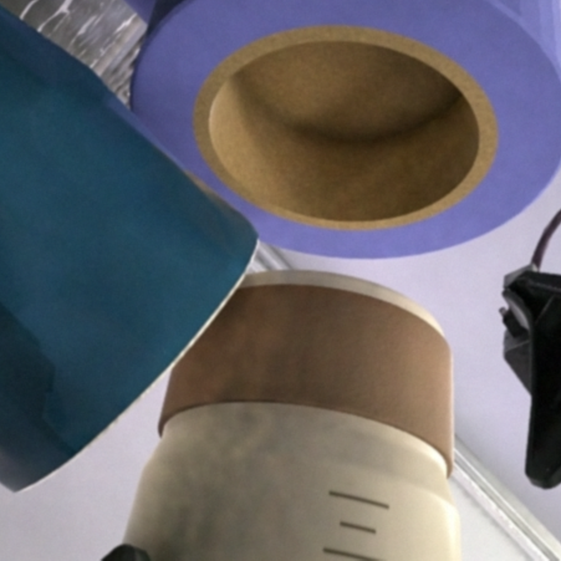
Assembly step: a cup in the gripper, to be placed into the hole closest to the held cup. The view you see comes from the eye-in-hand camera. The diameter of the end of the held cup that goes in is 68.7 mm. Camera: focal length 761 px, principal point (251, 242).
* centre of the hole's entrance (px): (340, 144)
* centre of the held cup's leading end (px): (316, 330)
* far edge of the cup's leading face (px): (310, 378)
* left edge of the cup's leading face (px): (194, 315)
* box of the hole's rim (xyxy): [209, 40, 478, 221]
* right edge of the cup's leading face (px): (442, 347)
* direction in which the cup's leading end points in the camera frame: [0.15, -0.84, 0.53]
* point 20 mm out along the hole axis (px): (333, 204)
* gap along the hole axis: 44.7 mm
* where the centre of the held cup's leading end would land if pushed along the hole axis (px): (333, 192)
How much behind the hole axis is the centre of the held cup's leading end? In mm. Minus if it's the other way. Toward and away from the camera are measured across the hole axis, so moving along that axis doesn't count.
21.4
